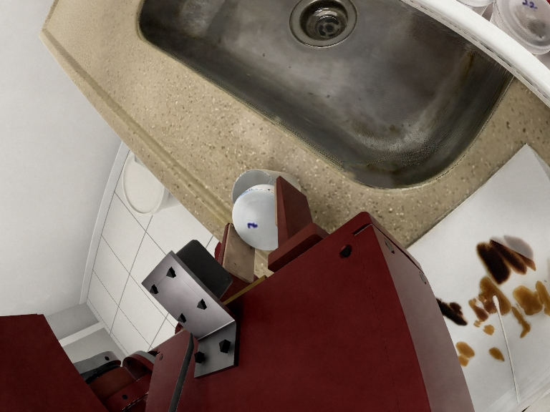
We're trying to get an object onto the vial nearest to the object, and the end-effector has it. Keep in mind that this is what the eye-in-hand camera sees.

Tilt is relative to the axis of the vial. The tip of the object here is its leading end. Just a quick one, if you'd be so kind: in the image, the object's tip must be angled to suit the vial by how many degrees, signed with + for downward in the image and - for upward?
+13.6°

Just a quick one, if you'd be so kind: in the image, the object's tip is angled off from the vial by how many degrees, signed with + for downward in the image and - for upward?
-13.6°

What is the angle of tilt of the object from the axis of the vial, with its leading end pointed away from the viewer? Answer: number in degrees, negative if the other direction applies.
2.5

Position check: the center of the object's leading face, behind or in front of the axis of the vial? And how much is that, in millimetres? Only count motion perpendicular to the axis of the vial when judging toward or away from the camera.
in front, 10 mm

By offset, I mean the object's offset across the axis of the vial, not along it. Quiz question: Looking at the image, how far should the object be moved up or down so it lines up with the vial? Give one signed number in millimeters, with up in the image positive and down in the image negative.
+14 mm
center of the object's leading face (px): (267,215)
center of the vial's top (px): (254,197)
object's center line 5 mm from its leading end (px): (264,218)
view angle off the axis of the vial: 28.7 deg
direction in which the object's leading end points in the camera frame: [0.30, -0.33, 0.89]
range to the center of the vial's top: 19.5 cm
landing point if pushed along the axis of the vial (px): (272,213)
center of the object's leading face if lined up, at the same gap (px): (249,197)
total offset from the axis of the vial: 17 mm
